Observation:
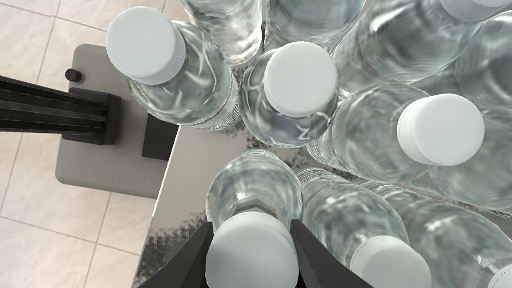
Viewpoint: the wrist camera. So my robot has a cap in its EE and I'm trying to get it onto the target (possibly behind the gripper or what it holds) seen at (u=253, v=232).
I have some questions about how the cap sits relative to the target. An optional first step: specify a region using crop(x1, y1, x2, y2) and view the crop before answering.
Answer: crop(180, 158, 310, 288)
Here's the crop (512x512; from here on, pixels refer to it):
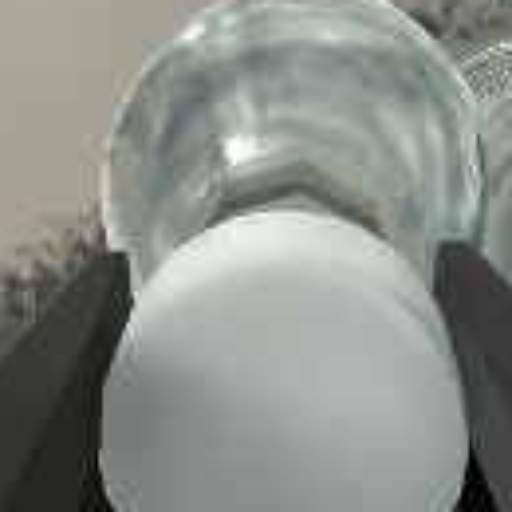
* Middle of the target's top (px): (289, 292)
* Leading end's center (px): (286, 373)
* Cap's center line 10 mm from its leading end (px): (283, 421)
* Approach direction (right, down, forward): [0.01, -0.01, 1.00]
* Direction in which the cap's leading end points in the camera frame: [0.01, -0.04, 1.00]
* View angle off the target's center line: 16°
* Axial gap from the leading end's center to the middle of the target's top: 19.3 mm
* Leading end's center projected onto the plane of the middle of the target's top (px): (290, 307)
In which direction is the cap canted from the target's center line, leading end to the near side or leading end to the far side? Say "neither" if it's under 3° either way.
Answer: neither
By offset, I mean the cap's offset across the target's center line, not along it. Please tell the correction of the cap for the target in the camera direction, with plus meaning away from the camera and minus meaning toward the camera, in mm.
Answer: -1.5 mm
